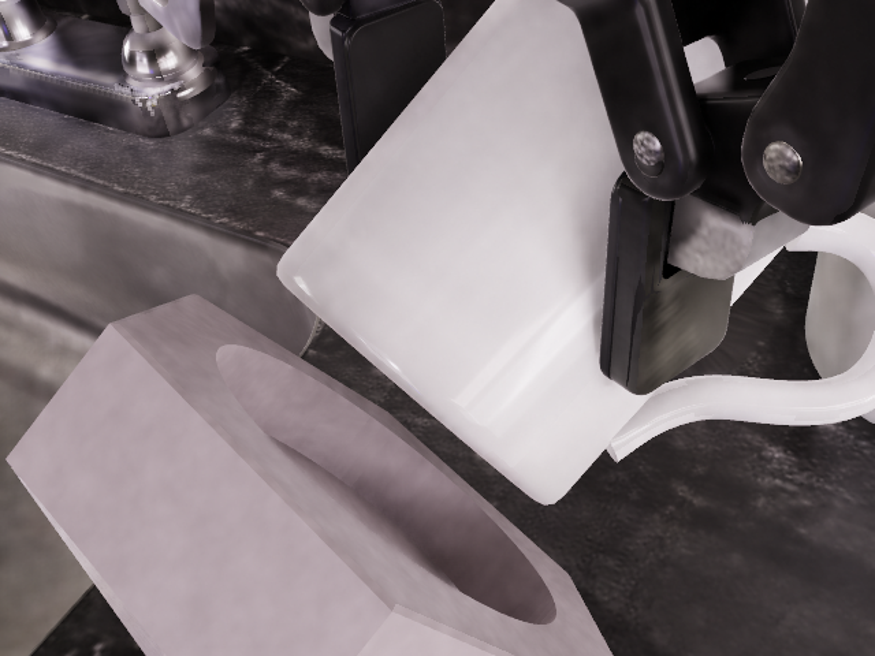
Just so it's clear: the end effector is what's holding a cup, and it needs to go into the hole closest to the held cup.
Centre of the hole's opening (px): [390, 474]
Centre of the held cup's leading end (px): [408, 391]
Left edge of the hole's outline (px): [227, 344]
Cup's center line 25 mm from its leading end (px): [497, 288]
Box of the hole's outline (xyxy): [215, 345, 556, 624]
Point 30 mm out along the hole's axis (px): [503, 332]
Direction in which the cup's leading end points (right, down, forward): [-0.65, 0.76, -0.06]

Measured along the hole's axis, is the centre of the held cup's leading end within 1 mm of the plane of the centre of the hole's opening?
No
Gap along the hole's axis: 0.0107 m
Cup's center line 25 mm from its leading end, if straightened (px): [493, 284]
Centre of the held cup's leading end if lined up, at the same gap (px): [430, 424]
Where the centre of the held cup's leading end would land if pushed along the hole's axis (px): [373, 436]

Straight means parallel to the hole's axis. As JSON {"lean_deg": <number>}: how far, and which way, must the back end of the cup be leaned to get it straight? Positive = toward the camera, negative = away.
{"lean_deg": 6.1}

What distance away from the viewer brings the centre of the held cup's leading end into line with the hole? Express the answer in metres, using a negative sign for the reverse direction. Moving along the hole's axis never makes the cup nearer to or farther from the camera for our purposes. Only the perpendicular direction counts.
-0.0171

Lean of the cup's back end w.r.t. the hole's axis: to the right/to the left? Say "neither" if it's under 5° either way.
neither
